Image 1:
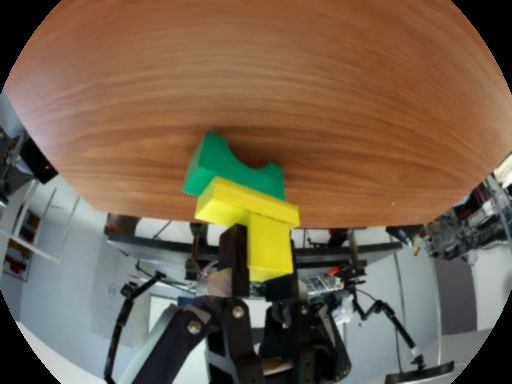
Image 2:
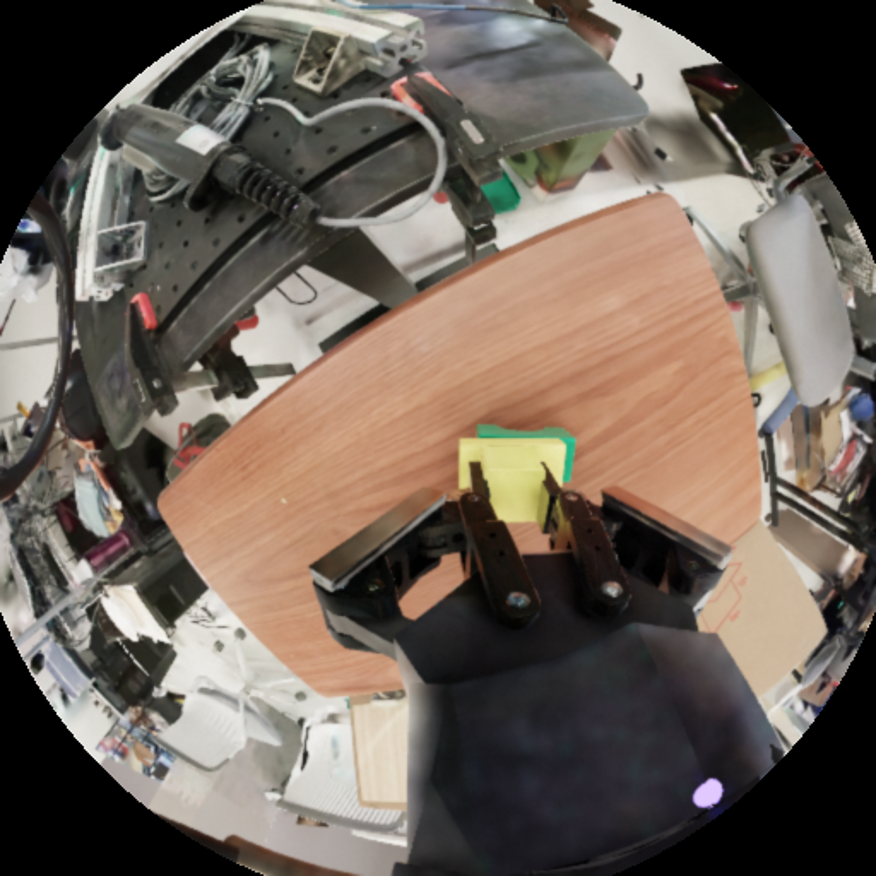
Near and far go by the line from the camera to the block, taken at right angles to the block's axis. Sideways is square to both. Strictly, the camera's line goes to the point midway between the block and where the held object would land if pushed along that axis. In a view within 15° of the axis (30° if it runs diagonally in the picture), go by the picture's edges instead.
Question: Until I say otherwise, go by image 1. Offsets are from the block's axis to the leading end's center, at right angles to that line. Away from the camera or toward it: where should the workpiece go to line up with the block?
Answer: Toward it

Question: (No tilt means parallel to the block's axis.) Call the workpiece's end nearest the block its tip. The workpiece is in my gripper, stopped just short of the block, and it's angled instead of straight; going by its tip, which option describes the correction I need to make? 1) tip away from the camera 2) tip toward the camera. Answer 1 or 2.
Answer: 2

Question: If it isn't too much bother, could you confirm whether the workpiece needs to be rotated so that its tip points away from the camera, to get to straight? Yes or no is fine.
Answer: No

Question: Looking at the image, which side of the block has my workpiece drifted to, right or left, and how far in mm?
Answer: Right, 5 mm

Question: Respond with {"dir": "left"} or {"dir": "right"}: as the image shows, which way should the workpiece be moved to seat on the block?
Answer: {"dir": "left"}

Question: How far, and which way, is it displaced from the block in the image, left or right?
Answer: 5 mm right
